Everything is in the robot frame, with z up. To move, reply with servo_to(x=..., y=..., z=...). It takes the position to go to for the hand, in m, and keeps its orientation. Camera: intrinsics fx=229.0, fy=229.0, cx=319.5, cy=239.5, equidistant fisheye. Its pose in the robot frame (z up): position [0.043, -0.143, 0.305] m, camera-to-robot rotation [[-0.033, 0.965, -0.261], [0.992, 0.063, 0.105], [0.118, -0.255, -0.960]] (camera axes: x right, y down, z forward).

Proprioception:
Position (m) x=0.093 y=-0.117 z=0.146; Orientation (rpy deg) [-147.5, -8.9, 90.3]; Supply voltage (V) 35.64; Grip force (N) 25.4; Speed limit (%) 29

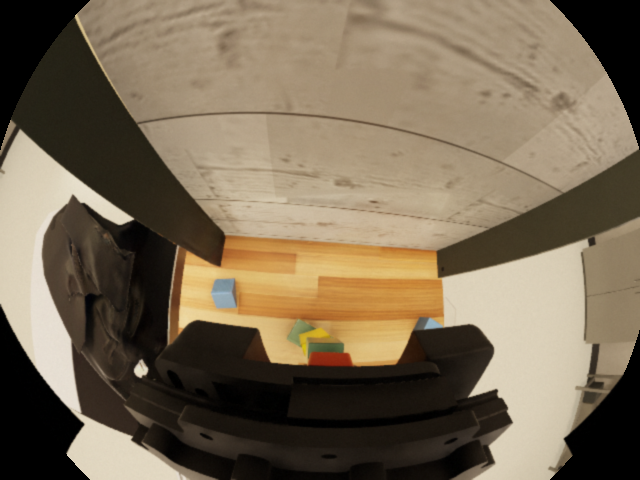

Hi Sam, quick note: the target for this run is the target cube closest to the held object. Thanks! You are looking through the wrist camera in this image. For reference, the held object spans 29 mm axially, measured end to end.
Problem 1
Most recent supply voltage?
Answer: 35.64 V
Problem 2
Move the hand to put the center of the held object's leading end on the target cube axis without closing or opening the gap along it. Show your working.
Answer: Now at x=0.093 y=-0.117 z=0.146
Move by x=-0.003 y=0.000 z=0.000
x: 0.093 - 0.003 = 0.090
y: -0.117 + 0.000 = -0.117
z: 0.146 + 0.000 = 0.146
Answer: servo_to(x=0.090, y=-0.117, z=0.146)
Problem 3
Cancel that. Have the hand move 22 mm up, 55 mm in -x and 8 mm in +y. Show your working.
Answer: Now at x=0.093 y=-0.117 z=0.146
Move by x=-0.055 y=0.008 z=0.022
x: 0.093 - 0.055 = 0.038
y: -0.117 + 0.008 = -0.109
z: 0.146 + 0.022 = 0.168
Answer: servo_to(x=0.038, y=-0.109, z=0.168)
